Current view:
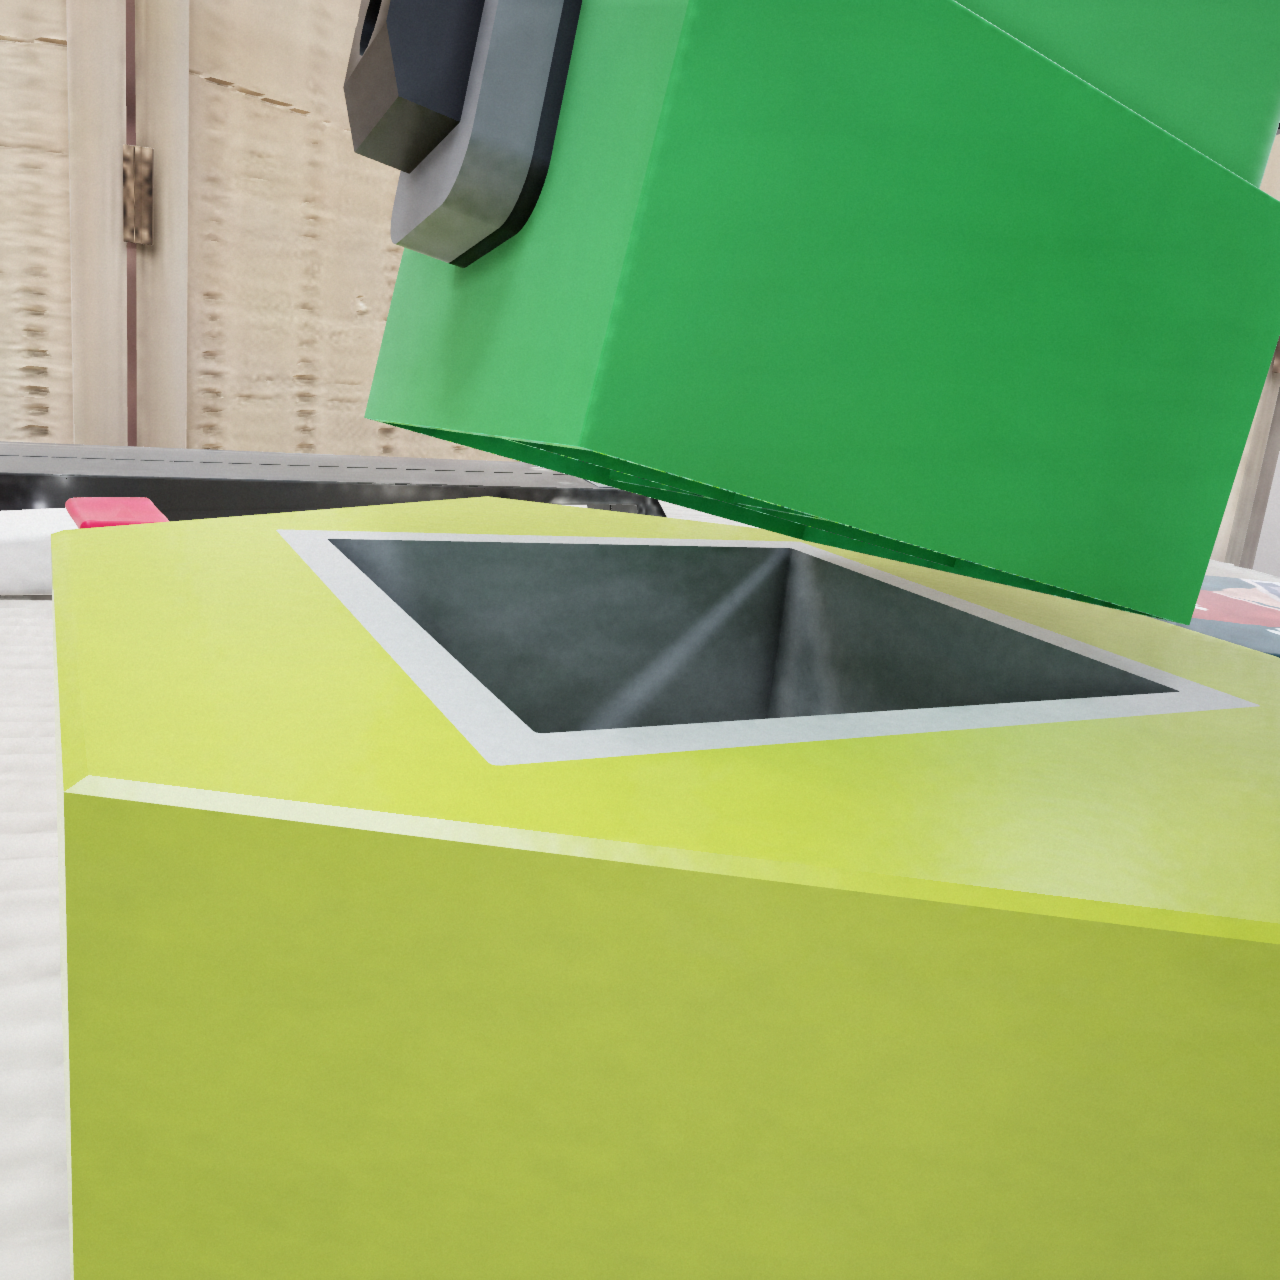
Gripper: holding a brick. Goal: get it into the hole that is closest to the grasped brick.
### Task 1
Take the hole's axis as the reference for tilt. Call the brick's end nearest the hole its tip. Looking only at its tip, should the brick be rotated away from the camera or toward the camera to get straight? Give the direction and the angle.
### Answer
Away from the camera, 10°

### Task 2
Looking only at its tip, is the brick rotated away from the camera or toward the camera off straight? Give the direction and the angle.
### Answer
Toward the camera, 10°

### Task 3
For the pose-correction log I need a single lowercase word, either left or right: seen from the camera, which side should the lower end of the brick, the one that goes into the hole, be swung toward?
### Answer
right

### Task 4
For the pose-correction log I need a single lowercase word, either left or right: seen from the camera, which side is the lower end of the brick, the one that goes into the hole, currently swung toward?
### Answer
left

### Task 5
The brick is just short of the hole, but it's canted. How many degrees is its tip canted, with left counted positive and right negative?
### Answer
+8°

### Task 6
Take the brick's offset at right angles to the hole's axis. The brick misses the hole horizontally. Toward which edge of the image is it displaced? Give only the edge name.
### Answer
right
